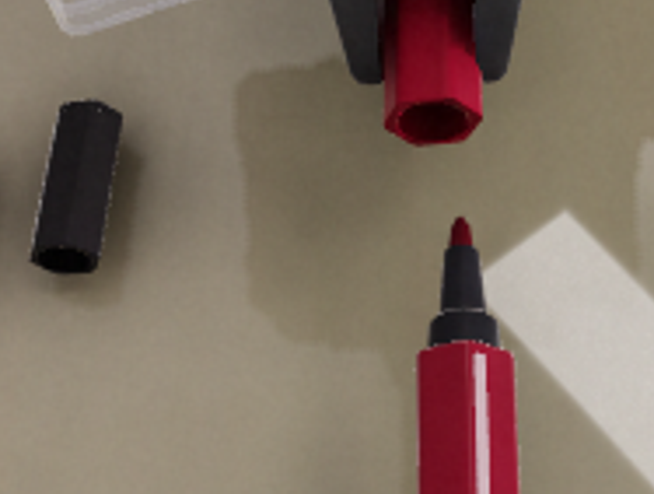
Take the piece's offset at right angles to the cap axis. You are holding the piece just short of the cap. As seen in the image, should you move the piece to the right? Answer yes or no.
No
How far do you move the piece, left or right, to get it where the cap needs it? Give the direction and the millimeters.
2.8 mm left
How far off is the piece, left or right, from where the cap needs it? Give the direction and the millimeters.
2.8 mm right
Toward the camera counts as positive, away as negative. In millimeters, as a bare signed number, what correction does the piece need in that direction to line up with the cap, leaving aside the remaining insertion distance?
-2.2
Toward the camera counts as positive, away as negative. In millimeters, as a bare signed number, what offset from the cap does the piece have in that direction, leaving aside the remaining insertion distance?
2.2
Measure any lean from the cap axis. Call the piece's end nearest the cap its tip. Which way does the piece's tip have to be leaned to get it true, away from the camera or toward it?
Toward
